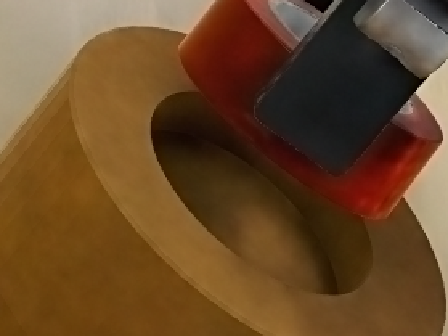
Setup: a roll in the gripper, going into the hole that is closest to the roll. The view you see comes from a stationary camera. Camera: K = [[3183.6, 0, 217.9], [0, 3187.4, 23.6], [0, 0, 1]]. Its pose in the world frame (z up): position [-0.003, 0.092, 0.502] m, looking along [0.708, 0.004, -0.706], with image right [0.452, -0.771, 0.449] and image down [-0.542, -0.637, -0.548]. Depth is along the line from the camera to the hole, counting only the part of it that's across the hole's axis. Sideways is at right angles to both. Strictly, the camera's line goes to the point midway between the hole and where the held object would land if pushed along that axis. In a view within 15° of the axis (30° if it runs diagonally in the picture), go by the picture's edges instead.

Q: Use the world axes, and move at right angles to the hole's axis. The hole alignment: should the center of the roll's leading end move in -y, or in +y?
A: -y
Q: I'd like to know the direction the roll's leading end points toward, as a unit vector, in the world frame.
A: [-0.55, -0.01, -0.83]
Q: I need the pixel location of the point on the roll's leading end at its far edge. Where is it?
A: [300, 111]
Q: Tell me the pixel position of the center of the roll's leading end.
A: [281, 131]
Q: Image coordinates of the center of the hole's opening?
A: [263, 190]
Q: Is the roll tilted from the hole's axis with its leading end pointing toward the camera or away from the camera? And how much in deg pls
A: 14.8° toward
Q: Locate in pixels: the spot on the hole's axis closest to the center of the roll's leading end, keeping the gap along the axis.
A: [293, 155]
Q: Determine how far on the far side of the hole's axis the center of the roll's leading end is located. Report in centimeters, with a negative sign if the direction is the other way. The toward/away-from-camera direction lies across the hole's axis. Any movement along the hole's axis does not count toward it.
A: 0.44
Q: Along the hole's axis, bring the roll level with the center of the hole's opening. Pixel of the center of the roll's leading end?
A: [251, 166]
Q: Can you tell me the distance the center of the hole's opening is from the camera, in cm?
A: 62.3 cm
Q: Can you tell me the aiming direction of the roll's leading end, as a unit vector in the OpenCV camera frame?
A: [-0.62, 0.76, 0.20]
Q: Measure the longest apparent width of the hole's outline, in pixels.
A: 273
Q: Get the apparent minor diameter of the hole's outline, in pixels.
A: 129
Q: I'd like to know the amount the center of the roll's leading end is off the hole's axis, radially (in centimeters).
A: 0.65
